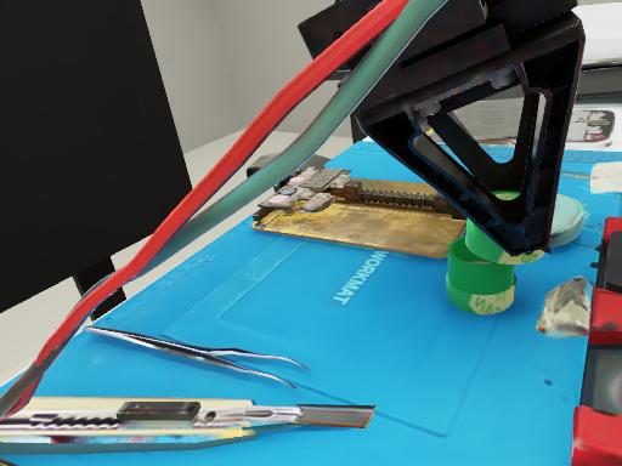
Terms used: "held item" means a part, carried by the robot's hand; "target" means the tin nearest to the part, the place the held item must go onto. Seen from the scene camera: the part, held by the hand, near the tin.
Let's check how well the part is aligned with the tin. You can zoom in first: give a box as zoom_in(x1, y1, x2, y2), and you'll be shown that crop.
zoom_in(390, 150, 620, 380)
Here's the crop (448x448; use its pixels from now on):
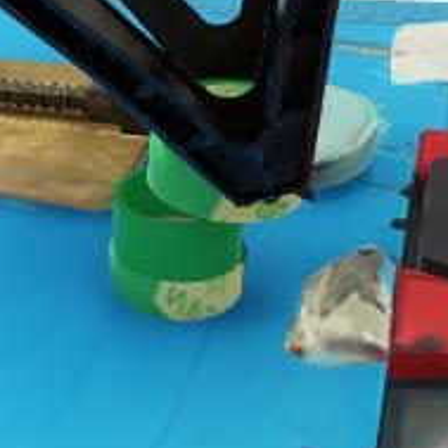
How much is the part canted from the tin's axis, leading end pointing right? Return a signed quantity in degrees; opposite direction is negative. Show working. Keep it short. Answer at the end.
Leading end at x=223, y=182
10 mm back along its center line: x=229, y=139
If it were straight, that would be at x=225, y=138
The difference has a component of 3.7 px right
At about 5.41 px/mm, that's 3.7 / 5.41 = 0.7 mm
Its rear end leans asin(0.7 / 10) = 4° that way, so its leading end points left
=> -4
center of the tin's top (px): x=177, y=192
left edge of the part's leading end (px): x=147, y=175
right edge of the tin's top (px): x=246, y=195
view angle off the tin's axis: 60°
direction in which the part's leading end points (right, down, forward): [0.09, 0.86, 0.50]
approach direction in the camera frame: [0.14, 0.88, 0.45]
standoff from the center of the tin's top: 3.2 mm
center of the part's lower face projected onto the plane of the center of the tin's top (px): x=223, y=195
